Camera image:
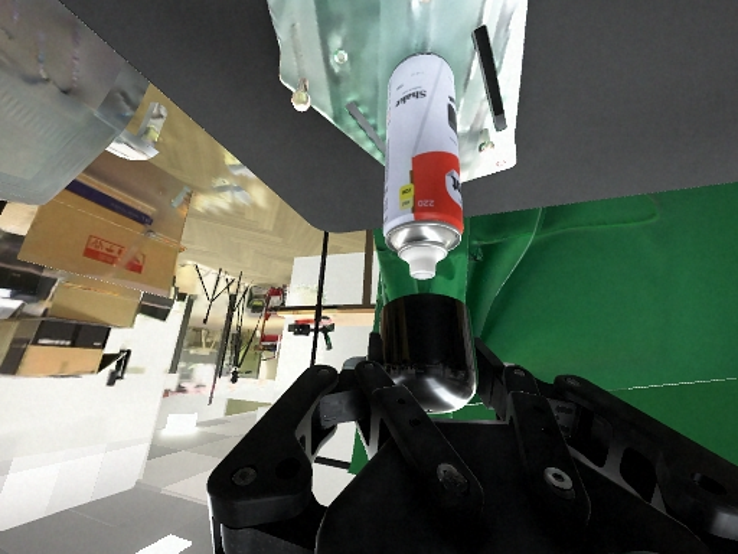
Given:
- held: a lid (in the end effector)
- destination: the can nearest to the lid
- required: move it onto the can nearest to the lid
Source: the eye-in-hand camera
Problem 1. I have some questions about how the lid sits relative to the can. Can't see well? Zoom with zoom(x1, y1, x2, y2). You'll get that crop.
zoom(370, 230, 560, 420)
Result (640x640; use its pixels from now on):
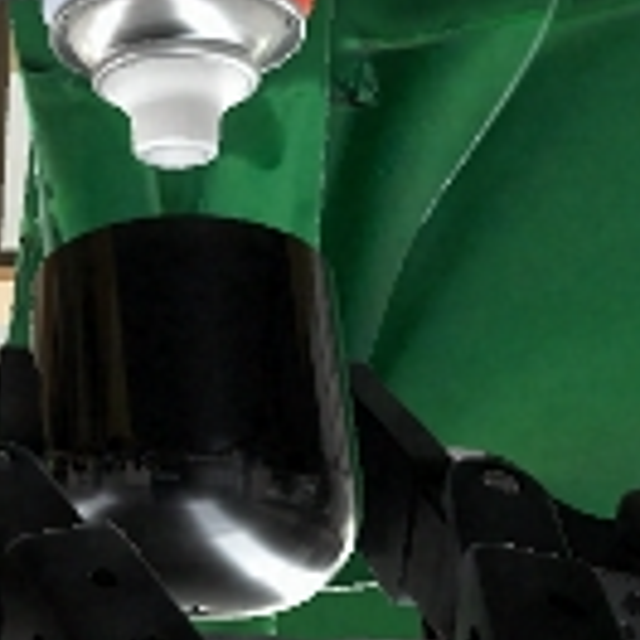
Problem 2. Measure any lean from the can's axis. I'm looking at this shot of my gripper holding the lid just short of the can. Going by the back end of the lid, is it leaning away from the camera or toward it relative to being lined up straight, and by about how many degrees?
Toward the camera, 17°
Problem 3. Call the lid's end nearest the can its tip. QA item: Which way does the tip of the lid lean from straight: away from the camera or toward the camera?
The tip leans 17° away from the camera.
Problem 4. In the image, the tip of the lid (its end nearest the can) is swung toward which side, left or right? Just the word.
left
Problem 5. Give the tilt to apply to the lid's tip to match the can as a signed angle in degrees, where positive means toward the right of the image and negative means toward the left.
+2°
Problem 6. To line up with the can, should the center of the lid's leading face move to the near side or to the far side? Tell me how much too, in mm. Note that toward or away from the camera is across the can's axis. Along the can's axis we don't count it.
Unclear from this view: somewhere between 3.0 mm to the near side and 10.0 mm to the far side. I'd look again from closer, or from another side.
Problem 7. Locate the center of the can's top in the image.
(175, 156)
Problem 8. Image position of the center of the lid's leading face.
(179, 291)
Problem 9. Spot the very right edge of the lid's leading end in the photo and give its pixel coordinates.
(333, 289)
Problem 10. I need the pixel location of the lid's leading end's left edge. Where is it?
(34, 292)
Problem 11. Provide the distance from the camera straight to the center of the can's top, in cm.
17.9 cm
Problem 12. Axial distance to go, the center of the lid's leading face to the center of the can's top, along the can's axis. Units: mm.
25.7 mm
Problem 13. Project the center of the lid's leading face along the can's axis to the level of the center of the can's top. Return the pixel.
(177, 156)
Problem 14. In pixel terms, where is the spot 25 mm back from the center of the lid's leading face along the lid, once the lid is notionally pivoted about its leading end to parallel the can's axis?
(181, 434)
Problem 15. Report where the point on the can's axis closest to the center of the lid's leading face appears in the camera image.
(177, 291)
